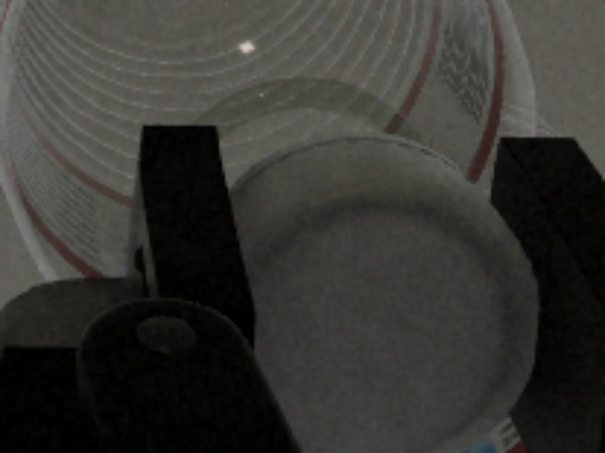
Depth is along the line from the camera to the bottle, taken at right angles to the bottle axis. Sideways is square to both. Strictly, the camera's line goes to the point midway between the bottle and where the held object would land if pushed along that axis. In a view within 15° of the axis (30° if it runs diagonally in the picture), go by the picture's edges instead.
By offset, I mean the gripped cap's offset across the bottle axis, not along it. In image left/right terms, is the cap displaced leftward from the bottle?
No

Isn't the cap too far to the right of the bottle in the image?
Yes

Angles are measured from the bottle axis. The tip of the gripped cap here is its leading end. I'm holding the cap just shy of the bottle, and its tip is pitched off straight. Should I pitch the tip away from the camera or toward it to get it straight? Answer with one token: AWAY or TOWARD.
TOWARD

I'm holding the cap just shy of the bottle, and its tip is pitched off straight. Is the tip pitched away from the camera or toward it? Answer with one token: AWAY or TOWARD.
AWAY

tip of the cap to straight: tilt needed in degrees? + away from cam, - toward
-4.4°
